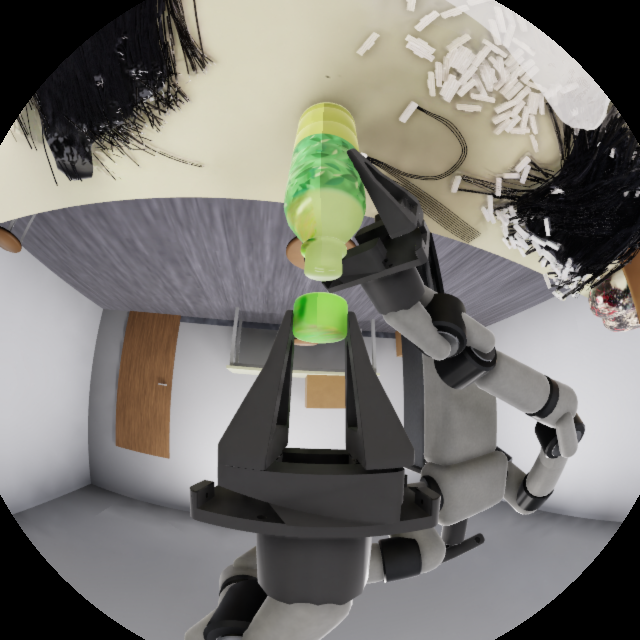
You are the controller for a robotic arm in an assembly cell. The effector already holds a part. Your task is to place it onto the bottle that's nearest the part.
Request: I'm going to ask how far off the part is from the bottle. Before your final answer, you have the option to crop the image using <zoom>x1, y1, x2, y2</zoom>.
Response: <zoom>230, 220, 400, 390</zoom>
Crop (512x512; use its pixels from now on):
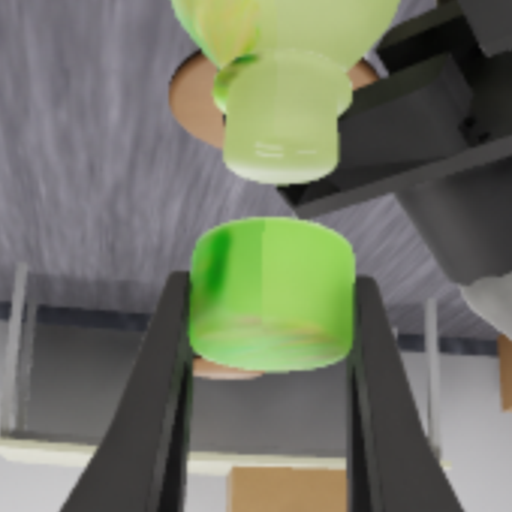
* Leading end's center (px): (273, 254)
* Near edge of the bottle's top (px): (281, 129)
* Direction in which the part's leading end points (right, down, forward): [0.03, -0.93, 0.37]
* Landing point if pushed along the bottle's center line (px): (275, 136)
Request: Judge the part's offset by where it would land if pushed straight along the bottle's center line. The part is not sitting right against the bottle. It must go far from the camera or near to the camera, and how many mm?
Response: Far from the camera, by 9.5 mm.
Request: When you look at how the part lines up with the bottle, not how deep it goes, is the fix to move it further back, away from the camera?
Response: Yes
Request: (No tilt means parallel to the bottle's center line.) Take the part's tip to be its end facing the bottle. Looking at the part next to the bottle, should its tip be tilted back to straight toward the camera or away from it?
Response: Its tip should be tilted back toward the camera.
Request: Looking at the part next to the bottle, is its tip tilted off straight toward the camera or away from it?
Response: Its tip is tilted off away from the camera.
